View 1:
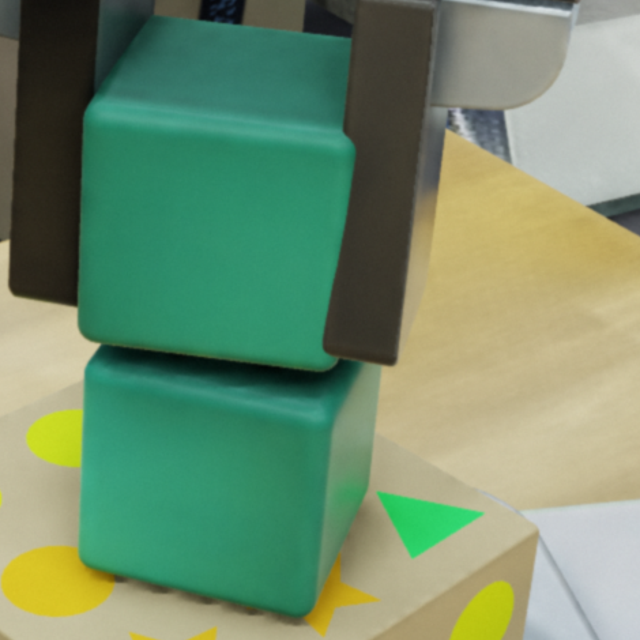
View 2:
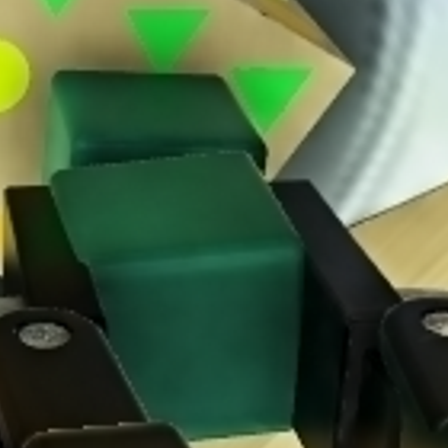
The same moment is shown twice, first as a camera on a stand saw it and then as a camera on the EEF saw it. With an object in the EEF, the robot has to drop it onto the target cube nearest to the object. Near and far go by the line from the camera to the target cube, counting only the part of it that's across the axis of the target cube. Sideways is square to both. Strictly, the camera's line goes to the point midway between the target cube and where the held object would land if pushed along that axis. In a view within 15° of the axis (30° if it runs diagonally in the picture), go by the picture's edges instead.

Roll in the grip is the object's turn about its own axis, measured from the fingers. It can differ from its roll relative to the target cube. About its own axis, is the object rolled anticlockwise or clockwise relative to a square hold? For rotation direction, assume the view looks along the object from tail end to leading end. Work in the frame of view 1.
anticlockwise
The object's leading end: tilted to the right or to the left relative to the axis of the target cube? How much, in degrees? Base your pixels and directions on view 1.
0°
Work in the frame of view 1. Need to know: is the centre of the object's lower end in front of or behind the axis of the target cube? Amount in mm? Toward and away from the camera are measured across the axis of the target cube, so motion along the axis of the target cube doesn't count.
0 mm
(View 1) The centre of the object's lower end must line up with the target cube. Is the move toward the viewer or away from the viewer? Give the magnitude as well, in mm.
0 mm
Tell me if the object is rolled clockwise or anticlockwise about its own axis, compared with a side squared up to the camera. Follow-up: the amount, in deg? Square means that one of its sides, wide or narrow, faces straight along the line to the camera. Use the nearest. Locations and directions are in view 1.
7° clockwise
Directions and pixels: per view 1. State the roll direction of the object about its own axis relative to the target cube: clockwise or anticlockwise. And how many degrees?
9° anticlockwise
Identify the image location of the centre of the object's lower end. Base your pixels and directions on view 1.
[225, 300]
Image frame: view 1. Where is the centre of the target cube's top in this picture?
[242, 326]
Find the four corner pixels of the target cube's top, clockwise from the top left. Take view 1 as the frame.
[166, 247], [391, 293], [328, 416], [80, 361]
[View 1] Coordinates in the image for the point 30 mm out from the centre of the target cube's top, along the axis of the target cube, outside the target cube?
[261, 57]
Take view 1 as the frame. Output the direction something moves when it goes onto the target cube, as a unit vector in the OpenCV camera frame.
[-0.09, 0.90, 0.44]
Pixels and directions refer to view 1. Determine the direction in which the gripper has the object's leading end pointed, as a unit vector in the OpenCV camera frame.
[-0.09, 0.90, 0.43]
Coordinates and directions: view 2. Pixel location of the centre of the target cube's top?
[161, 231]
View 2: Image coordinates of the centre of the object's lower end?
[151, 244]
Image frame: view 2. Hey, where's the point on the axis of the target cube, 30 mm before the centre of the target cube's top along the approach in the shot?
[213, 361]
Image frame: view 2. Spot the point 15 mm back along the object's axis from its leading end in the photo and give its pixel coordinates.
[174, 305]
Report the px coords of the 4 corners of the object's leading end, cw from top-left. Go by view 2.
[46, 165], [249, 144], [250, 317], [59, 338]
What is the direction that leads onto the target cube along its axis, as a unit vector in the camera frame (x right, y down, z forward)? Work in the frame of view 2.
[-0.04, -0.41, 0.91]
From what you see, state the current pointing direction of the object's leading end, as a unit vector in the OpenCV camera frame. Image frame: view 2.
[-0.03, -0.40, 0.91]
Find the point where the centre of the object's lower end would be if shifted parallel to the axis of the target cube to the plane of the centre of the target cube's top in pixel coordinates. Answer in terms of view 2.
[147, 233]
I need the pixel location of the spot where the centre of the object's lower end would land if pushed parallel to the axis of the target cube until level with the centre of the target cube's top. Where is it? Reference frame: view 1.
[223, 324]
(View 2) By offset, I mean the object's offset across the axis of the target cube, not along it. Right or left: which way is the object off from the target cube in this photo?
It's off to the left.
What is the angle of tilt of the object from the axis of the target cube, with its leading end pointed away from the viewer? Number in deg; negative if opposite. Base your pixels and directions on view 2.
0
